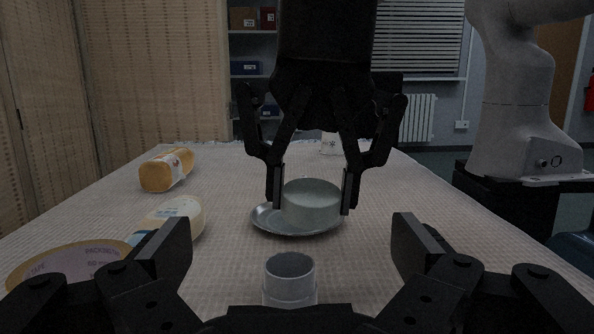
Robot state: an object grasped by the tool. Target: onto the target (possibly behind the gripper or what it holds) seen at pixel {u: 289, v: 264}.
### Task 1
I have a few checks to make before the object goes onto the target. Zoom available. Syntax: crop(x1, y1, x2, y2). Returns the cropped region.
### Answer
crop(210, 130, 380, 300)
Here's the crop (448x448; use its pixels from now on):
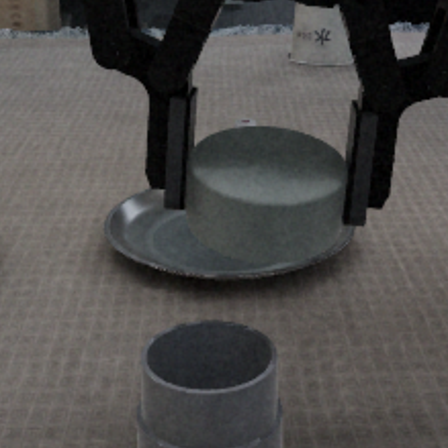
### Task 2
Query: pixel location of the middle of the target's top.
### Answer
(209, 354)
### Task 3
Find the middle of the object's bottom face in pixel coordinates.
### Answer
(263, 218)
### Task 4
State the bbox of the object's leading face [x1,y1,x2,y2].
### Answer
[186, 179, 340, 264]
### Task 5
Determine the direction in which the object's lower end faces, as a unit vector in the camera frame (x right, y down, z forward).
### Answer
[-0.06, 0.90, 0.42]
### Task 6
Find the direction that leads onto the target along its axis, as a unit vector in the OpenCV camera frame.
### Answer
[0.01, 0.96, 0.27]
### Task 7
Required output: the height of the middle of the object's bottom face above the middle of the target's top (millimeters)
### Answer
41.5
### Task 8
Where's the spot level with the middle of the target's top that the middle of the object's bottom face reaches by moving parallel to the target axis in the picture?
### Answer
(263, 330)
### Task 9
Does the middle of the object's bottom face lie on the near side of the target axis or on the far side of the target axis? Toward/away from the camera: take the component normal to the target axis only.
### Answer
Far side
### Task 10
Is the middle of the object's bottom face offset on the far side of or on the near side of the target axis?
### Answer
Far side
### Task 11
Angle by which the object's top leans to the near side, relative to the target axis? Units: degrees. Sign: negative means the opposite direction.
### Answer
9.6
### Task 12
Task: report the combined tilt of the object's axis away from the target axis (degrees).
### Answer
10.3
